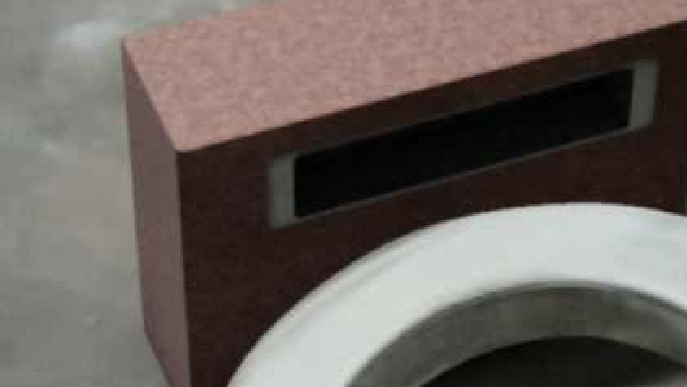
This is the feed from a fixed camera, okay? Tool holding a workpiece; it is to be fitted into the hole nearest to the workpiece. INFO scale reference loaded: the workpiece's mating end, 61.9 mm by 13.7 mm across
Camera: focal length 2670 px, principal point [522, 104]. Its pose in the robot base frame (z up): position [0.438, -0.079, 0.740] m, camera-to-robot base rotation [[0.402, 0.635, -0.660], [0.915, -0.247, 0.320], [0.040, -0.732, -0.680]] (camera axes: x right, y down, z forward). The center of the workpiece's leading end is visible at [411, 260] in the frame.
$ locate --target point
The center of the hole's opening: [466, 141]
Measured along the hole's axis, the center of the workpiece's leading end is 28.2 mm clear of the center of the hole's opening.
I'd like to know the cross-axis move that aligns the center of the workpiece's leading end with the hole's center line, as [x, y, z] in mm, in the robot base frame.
[0.0, 21.7, -6.5]
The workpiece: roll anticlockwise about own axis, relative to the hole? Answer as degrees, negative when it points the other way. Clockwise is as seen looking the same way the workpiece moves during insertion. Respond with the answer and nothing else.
10
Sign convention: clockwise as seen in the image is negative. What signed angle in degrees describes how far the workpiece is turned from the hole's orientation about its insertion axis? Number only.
10
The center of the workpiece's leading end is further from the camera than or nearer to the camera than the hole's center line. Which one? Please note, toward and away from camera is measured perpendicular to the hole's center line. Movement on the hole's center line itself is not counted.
Nearer
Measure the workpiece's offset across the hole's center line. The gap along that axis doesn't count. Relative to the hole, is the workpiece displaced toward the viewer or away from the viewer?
Toward the viewer
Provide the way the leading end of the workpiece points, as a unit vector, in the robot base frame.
[-1.00, 0.00, 0.01]
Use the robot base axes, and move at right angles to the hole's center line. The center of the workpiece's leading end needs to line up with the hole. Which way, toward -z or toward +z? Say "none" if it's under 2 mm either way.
-z
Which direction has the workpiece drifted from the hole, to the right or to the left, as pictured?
It has drifted to the left.
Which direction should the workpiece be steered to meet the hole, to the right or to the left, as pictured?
It should be steered to the right.
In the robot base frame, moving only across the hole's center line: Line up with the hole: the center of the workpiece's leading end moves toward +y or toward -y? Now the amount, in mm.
22 mm +y
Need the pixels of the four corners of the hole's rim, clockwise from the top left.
[293, 157], [634, 65], [628, 127], [294, 219]
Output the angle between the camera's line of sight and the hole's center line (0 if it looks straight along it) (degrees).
49
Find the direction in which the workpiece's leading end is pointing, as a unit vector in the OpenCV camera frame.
[-0.40, -0.64, 0.65]
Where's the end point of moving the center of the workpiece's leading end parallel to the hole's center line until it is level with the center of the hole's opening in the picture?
[347, 146]
